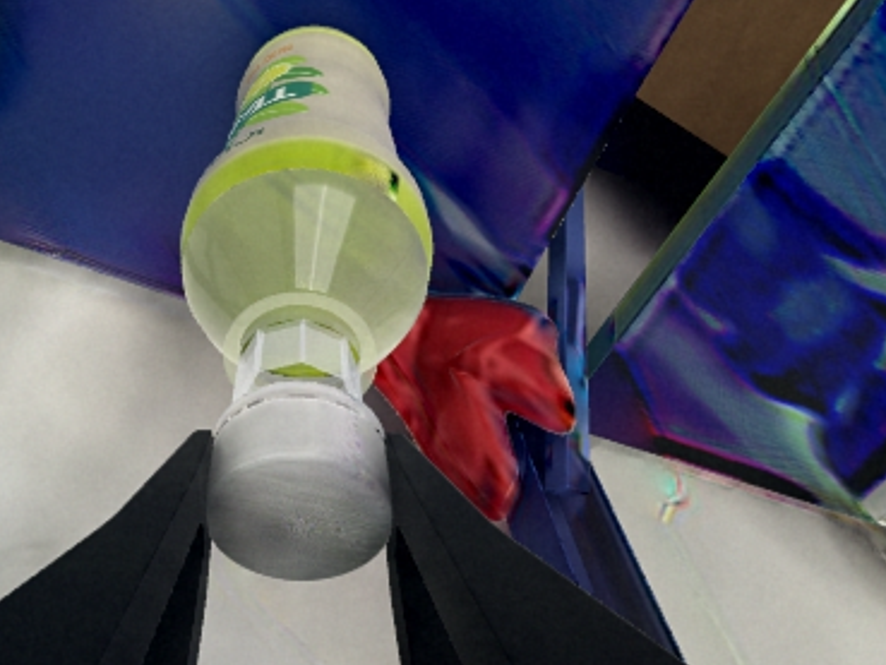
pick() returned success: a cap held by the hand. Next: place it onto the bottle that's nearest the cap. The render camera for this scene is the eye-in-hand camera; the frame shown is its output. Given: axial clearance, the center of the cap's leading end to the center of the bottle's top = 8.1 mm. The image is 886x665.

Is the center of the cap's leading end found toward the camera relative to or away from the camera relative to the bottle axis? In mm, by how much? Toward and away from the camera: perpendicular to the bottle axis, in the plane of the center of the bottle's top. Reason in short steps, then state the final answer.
Leading end at x=299, y=447, bottle at x=298, y=407
Gap along the axis ≈ 8.1 mm
Pushed straight on, it lands at x=299, y=415
Its miss has a component of 7.3 px away from the camera
Scale that way ≈ 3.98 px/mm
Offset = 7.3 / 3.98 = 1.8 mm
So: Away, 1.8 mm

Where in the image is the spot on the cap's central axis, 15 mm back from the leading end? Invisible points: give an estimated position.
x=298, y=519

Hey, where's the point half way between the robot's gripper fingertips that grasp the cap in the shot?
x=298, y=459
